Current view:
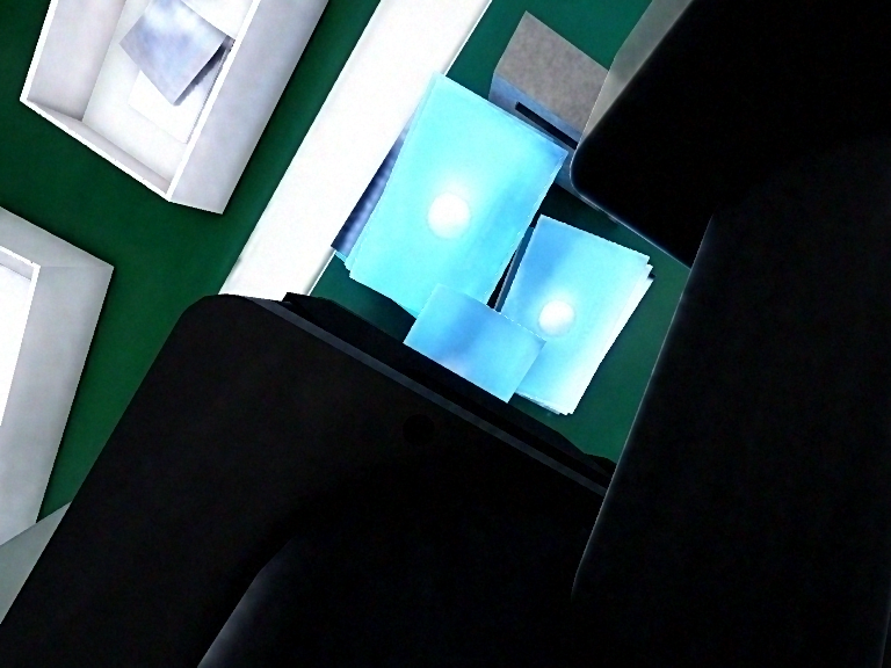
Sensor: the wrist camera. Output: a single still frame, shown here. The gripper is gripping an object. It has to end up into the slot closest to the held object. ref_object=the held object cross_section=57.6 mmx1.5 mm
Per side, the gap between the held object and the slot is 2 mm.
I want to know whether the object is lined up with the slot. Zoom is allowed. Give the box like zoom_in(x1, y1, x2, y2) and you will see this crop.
zoom_in(300, 20, 720, 440)
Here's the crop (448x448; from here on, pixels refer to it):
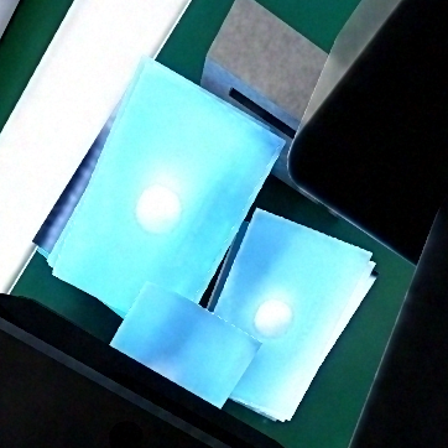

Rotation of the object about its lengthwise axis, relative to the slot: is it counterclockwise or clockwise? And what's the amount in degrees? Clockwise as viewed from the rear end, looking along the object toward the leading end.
counterclockwise, 1°

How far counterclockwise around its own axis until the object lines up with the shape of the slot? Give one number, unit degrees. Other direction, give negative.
-1

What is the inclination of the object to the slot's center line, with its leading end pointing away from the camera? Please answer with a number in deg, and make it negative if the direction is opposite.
5
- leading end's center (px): (206, 309)
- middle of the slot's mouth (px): (297, 137)
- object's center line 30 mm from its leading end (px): (171, 368)
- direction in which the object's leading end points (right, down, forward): [0.50, -0.86, -0.12]
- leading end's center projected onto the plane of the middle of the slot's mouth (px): (309, 146)
